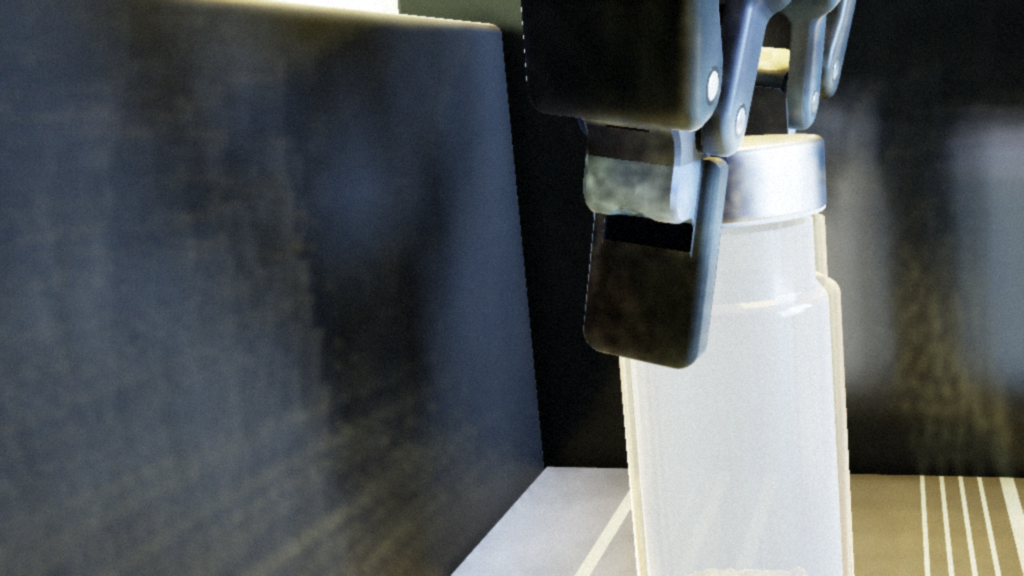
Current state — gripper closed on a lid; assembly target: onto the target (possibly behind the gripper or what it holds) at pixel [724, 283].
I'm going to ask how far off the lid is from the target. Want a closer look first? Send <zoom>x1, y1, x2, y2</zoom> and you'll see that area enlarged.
<zoom>570, 90, 990, 510</zoom>
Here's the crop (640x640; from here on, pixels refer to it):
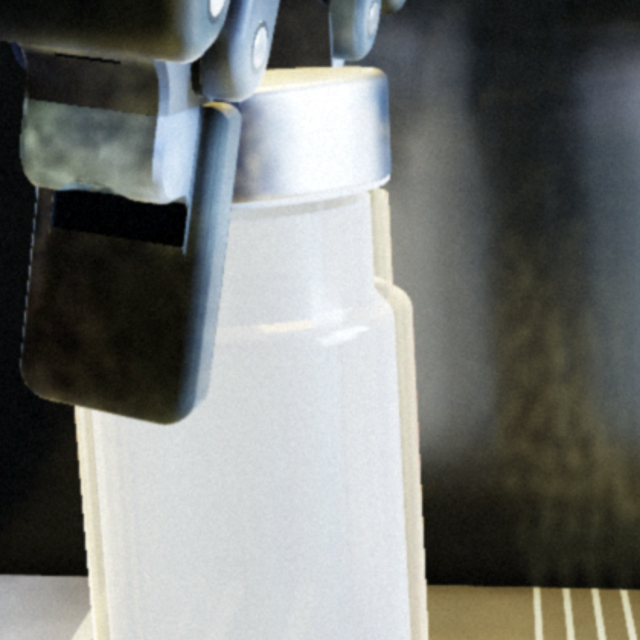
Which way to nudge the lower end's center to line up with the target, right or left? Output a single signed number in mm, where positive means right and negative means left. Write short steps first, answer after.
Lower end at [210, 190], target at [235, 295]
Gap along the axis ≈ 13.9 mm
Pushed straight on, it lands at [217, 296]
Its miss has a component of 17.7 px left
Scale that way ≈ 7.89 px/mm
Offset = 17.7 / 7.89 = 2.2 mm
Answer: 2.2
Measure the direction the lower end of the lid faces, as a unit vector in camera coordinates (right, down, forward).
[0.09, 0.98, 0.17]
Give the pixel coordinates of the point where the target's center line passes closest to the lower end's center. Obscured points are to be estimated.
[228, 188]
